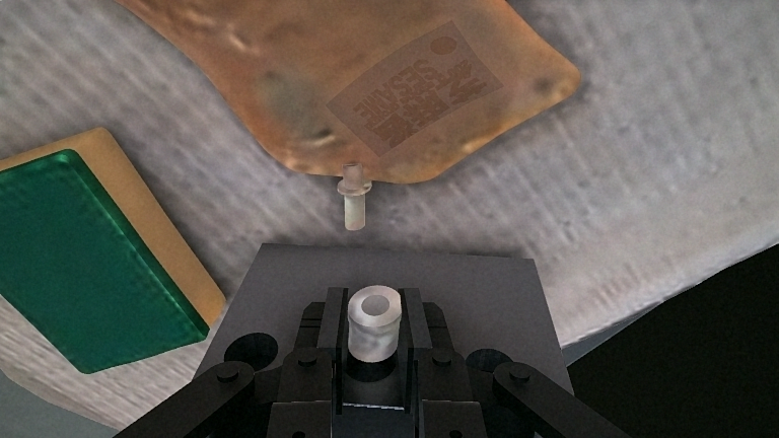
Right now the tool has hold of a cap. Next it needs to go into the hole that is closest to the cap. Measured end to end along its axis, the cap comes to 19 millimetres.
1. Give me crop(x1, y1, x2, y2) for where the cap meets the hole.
crop(300, 270, 440, 410)
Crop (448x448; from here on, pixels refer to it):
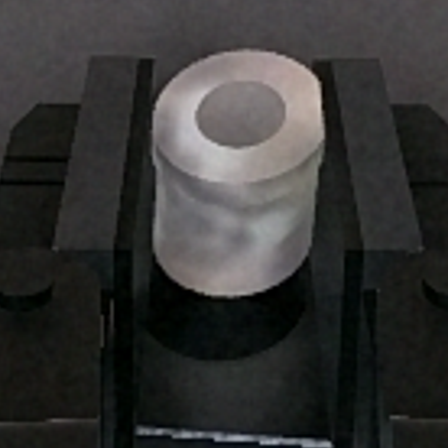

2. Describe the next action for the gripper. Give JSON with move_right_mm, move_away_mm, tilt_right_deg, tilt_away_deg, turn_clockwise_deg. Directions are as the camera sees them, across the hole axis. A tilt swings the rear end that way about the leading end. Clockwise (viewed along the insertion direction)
{"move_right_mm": -0.8, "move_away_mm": 0.7, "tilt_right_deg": -3, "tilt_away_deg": 2, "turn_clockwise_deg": 0}

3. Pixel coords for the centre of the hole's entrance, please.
(221, 290)

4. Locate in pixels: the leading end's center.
(229, 242)

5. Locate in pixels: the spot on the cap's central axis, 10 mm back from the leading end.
(234, 173)

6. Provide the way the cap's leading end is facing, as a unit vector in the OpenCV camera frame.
[-0.07, 0.83, 0.55]

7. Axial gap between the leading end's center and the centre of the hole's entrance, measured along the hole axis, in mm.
8 mm

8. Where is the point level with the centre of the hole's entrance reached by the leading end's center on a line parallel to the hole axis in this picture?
(228, 295)

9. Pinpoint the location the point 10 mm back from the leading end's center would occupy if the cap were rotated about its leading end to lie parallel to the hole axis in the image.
(229, 171)

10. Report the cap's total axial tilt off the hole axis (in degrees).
3
